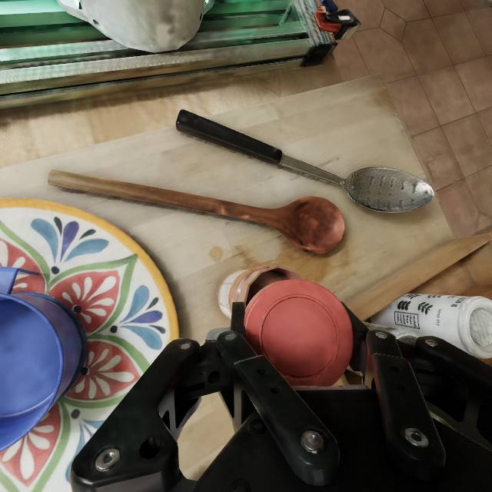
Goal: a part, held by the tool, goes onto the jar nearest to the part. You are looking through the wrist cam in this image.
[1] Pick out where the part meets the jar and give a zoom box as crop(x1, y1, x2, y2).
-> crop(180, 220, 390, 430)
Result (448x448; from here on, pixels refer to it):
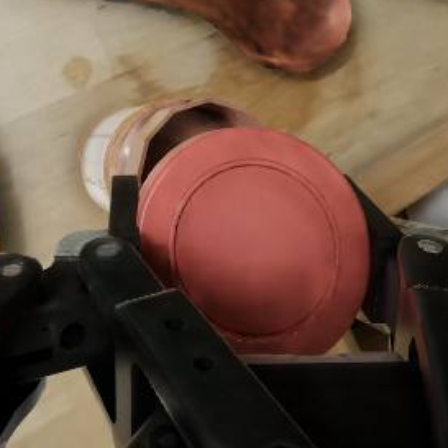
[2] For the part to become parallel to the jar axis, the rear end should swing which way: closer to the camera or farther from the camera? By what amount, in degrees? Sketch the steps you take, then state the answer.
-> If it were straight, the part would be seen about 26° from end-on
It's seen about 13° from end-on
Its rear end leans 26 - 13 = 13° closer to the camera, so its leading end points farther from the camera
Answer: farther, 13°
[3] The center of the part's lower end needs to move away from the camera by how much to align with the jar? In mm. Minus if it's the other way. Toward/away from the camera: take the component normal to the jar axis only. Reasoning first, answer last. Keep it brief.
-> Leading end at (237, 236), jar at (212, 177)
Gap along the axis ≈ 29.1 mm
Pushed straight on, it lands at (198, 221)
Its miss has a component of 4.0 px closer to the camera
Scale that way ≈ 3.0 px/mm
Offset = 4.0 / 3.0 = 1.3 mm
Answer: 1.3
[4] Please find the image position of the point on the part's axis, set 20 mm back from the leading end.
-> (255, 246)
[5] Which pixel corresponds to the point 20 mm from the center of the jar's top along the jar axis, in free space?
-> (239, 181)
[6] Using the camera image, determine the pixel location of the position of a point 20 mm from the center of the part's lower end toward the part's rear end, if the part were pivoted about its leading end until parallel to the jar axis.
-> (275, 250)
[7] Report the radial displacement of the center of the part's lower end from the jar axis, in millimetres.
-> 14.4 mm
